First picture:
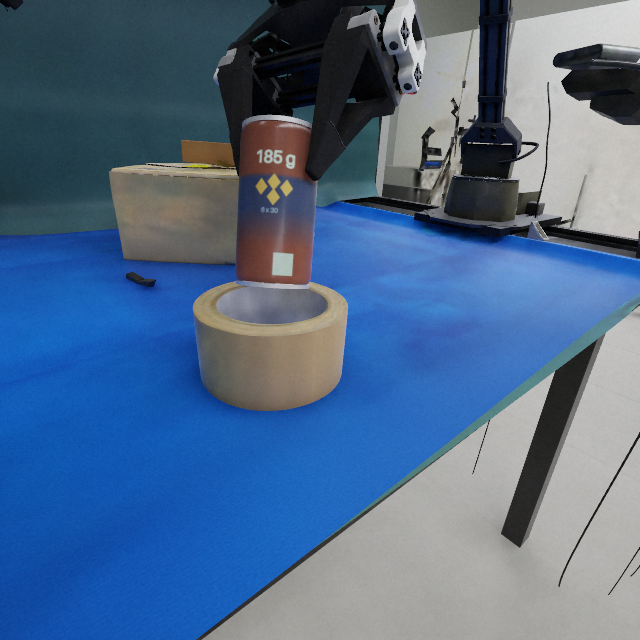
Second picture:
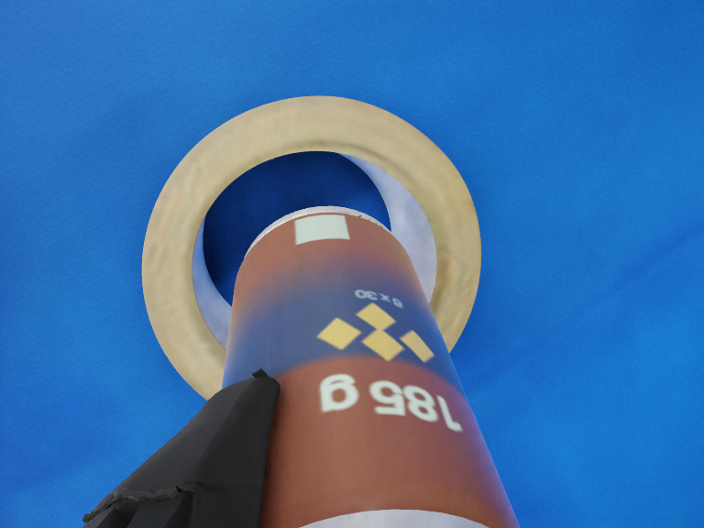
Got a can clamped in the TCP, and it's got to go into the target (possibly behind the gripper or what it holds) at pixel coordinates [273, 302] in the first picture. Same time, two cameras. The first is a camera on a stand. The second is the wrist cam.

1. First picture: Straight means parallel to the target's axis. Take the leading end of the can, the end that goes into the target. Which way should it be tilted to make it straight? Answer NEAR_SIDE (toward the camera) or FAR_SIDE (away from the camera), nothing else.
FAR_SIDE
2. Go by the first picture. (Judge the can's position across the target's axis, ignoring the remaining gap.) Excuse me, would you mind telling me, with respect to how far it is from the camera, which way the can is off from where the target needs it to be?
Too far from the camera
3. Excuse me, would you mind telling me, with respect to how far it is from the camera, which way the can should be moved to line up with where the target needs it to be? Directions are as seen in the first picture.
Nearer the camera
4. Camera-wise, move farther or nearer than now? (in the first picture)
Nearer
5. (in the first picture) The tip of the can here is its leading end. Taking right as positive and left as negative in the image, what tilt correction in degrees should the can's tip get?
3°
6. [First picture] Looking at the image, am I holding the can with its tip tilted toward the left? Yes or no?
Yes
